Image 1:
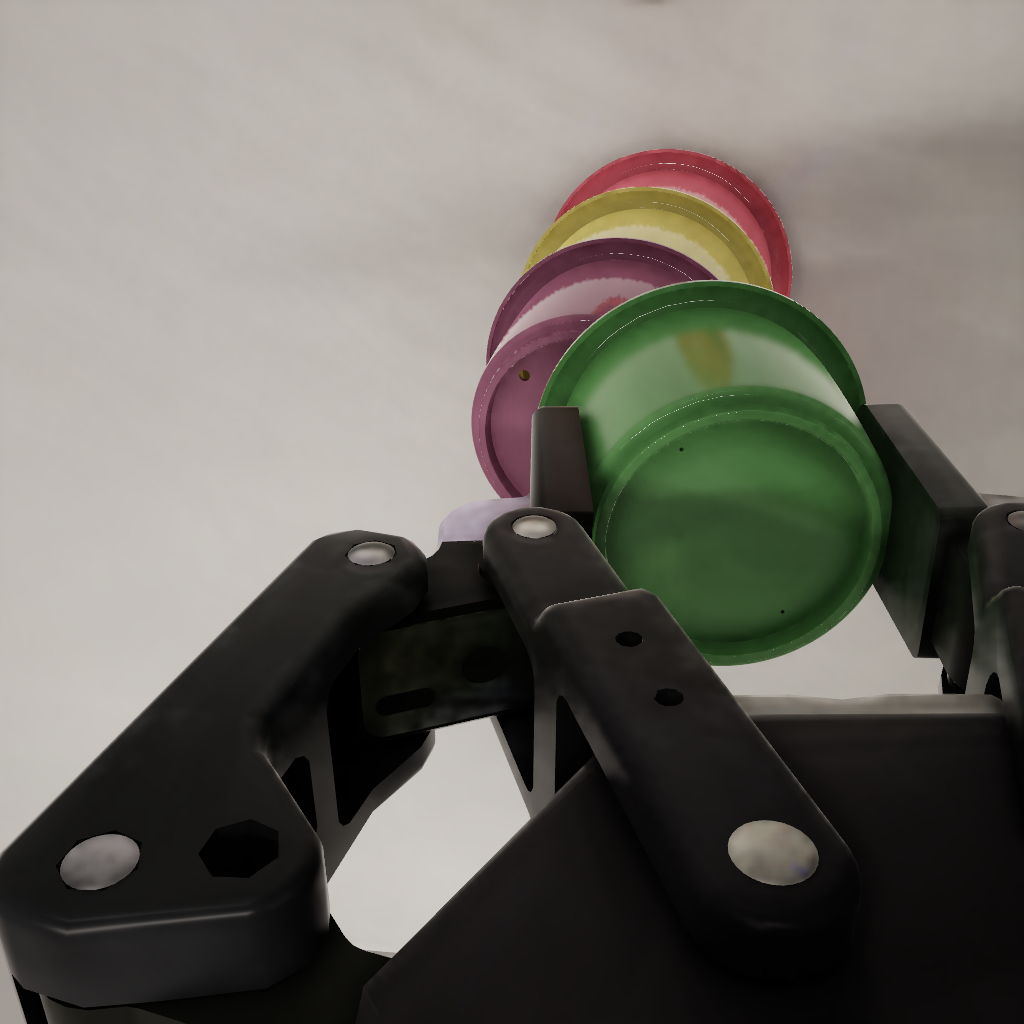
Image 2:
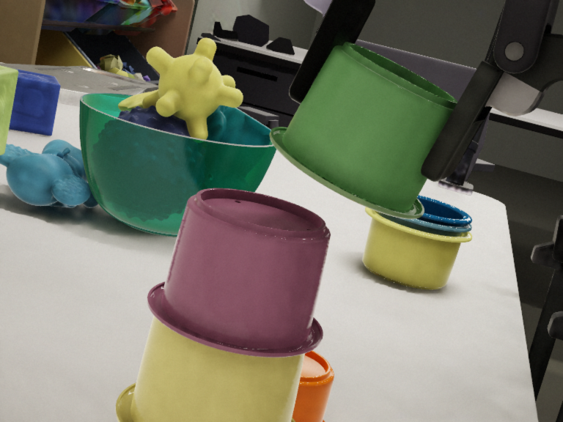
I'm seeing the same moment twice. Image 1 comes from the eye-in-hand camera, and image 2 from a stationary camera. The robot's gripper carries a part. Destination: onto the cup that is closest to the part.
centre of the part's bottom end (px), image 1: (697, 440)
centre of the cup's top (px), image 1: (587, 441)
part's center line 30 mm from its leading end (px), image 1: (729, 521)
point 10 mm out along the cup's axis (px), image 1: (577, 462)
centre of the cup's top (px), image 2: (261, 208)
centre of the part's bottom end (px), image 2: (344, 175)
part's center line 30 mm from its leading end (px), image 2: (390, 91)
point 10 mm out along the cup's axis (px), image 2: (268, 178)
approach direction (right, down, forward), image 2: [-0.23, 0.95, 0.23]
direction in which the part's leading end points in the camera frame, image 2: [-0.45, 0.85, 0.29]
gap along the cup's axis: 16.6 mm
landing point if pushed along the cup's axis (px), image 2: (332, 224)
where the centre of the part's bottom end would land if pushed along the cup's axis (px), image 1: (706, 405)

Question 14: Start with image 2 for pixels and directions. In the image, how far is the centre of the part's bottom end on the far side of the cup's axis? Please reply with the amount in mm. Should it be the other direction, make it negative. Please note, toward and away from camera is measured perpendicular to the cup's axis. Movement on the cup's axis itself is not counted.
+2.0

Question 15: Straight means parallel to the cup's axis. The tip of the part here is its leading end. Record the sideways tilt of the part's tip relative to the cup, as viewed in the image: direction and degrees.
Left, 14°

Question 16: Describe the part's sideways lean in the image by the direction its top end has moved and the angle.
Right, 14°

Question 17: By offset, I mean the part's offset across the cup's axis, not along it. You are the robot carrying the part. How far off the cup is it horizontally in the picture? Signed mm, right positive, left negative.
+23.3 mm

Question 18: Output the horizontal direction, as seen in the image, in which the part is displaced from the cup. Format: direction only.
right

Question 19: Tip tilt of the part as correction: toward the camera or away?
As correction, the tip should be tilted 4° toward the camera.

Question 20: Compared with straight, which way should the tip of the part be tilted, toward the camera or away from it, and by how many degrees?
Toward the camera, 4°

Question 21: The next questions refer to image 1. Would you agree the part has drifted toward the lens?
Yes

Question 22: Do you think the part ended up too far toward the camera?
Yes

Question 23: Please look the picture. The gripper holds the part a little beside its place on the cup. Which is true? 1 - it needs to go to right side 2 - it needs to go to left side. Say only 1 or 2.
2

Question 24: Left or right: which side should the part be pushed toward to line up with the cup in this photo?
left
